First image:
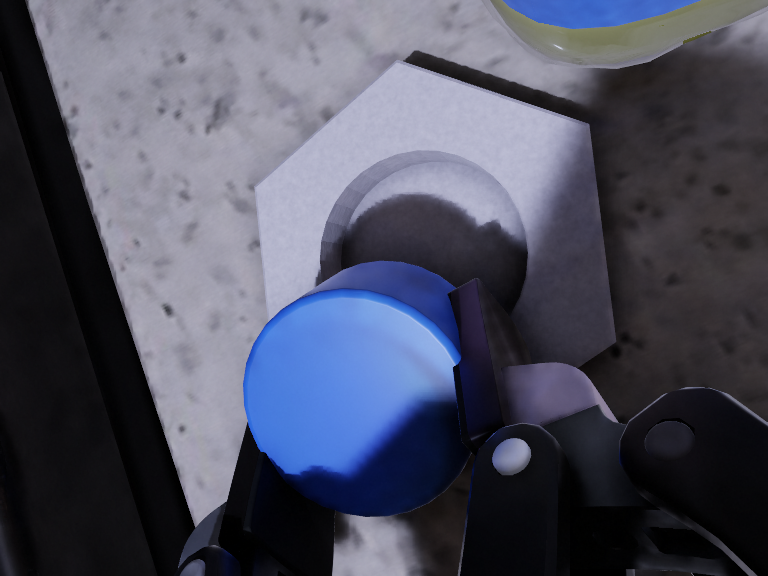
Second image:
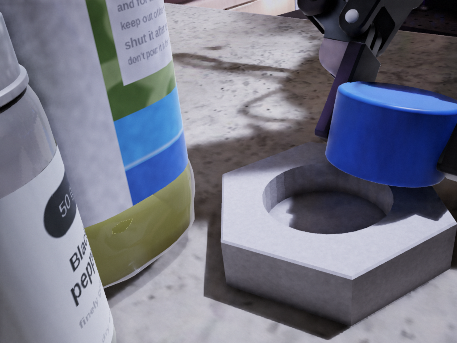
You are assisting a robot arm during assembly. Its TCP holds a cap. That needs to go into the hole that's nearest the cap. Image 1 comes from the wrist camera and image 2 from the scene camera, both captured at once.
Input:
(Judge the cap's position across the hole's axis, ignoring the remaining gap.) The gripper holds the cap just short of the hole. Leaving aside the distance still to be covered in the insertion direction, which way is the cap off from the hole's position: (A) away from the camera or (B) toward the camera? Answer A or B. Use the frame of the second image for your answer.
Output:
A
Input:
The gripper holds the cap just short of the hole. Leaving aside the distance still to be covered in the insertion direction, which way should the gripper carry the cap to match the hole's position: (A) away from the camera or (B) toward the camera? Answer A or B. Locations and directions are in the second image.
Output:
B
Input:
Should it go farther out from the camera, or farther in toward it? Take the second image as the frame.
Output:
Farther in toward the camera, 9.7 mm.
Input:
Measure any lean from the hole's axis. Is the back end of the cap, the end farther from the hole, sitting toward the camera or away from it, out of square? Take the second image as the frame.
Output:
Away from it
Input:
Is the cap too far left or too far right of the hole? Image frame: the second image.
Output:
right
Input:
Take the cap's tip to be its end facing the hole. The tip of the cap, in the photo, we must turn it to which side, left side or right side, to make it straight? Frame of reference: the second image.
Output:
right
